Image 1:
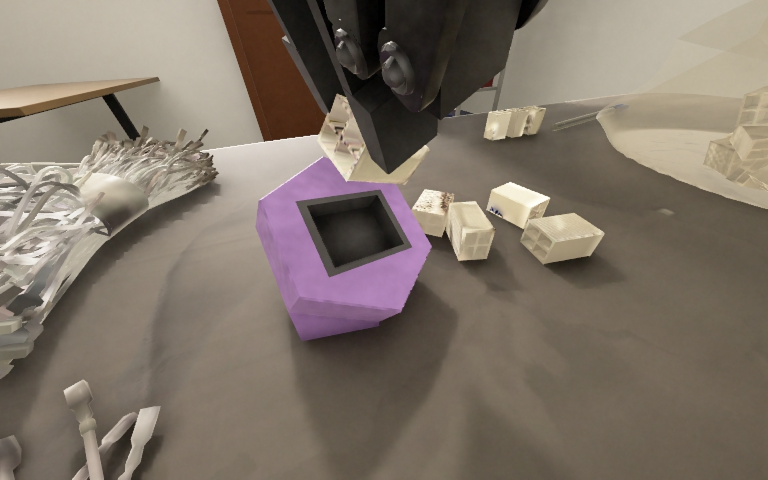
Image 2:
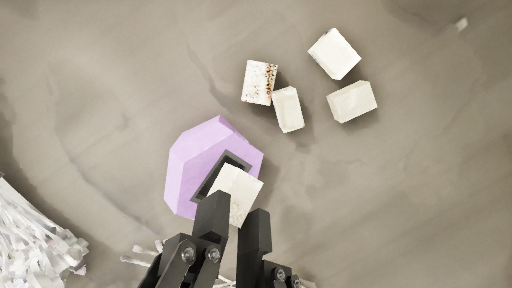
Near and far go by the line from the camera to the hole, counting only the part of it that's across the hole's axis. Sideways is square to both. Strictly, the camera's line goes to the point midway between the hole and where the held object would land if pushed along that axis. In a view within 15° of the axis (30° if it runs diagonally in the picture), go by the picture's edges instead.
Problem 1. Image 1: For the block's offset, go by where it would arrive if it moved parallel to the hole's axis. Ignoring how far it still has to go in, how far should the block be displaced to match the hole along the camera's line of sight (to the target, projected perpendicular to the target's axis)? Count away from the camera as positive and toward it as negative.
-8 mm
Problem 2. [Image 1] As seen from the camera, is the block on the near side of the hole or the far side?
far
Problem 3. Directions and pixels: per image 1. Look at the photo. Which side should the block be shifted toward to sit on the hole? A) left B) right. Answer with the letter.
B
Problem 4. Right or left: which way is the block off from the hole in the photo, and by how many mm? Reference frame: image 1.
Left, 9 mm
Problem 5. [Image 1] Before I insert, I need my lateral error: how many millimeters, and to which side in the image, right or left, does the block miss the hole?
9 mm, left
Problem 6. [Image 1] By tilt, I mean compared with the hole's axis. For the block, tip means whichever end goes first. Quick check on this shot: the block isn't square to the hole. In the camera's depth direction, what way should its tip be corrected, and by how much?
Away from the camera, 15.3°
